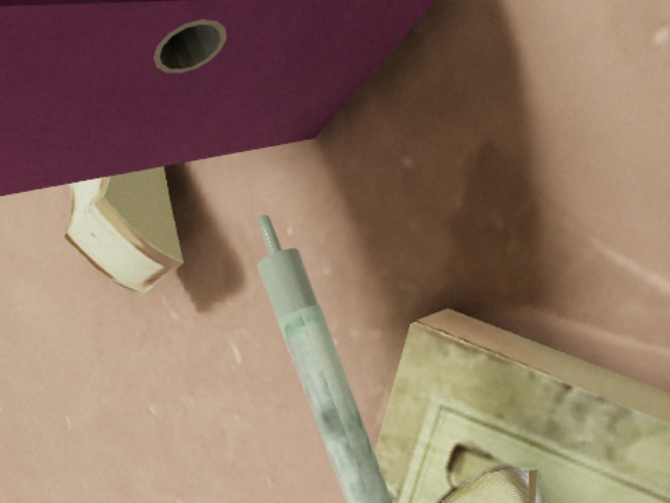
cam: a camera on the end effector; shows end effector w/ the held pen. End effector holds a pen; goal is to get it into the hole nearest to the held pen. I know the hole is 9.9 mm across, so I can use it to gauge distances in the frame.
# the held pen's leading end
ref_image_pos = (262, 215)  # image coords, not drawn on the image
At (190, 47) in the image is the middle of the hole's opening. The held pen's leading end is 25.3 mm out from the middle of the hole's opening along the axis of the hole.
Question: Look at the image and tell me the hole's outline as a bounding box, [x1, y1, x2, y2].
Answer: [160, 24, 220, 68]
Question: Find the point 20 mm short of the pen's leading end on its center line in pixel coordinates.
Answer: (307, 335)
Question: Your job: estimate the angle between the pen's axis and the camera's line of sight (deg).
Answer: 70
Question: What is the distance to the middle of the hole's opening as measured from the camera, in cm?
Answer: 12.0 cm
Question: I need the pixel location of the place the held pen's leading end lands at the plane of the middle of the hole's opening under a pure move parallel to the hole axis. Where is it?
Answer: (189, 48)
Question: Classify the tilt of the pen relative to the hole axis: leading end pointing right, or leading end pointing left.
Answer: right
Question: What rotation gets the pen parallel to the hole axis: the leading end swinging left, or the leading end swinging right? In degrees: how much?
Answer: 3° left
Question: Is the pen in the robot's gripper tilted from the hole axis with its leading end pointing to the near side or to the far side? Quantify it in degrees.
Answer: 5° to the far side
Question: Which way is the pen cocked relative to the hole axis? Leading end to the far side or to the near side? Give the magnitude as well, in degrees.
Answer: 5° to the far side
